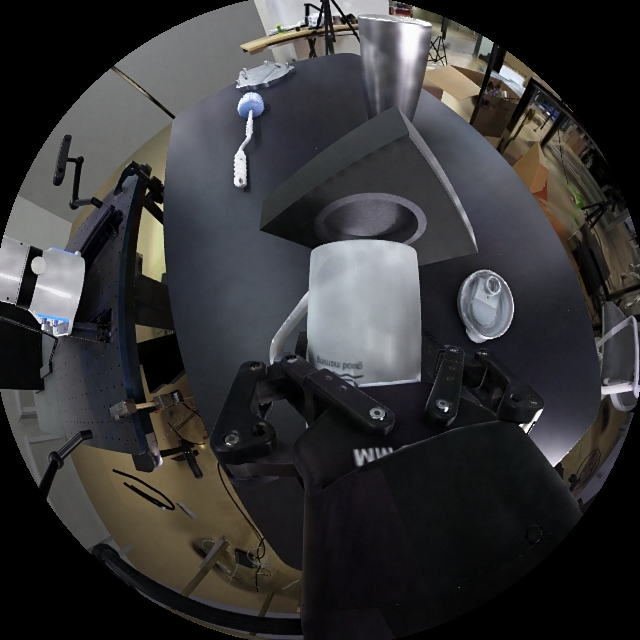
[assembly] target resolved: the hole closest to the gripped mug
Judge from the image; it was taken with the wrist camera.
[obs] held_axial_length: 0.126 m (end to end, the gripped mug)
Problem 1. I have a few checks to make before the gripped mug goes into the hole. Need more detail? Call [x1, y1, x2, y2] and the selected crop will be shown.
[180, 110, 540, 470]
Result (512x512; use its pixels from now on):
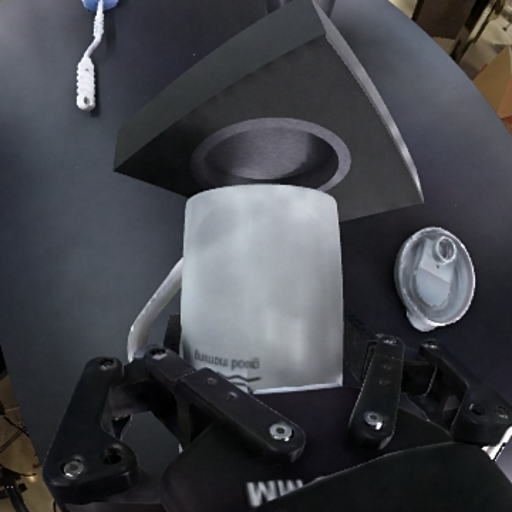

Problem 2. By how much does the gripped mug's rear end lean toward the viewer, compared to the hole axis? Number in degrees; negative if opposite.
-14

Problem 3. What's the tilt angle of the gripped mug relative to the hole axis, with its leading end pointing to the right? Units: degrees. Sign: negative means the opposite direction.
2

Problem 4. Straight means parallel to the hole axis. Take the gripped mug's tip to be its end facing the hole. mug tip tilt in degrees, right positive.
2

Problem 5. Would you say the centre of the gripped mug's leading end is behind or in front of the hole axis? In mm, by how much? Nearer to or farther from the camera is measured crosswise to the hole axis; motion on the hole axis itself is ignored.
in front, 12.3 mm

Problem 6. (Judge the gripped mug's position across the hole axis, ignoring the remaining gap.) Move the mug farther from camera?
Yes

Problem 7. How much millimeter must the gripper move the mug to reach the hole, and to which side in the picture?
6.4 mm to the right

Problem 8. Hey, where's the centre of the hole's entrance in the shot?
(271, 169)

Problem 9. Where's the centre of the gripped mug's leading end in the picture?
(261, 200)

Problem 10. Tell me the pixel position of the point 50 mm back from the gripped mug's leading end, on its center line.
(263, 306)

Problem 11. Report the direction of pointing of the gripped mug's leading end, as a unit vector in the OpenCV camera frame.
[-0.02, -0.99, -0.12]

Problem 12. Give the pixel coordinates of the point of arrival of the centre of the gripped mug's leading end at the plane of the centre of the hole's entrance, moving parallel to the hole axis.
(258, 158)
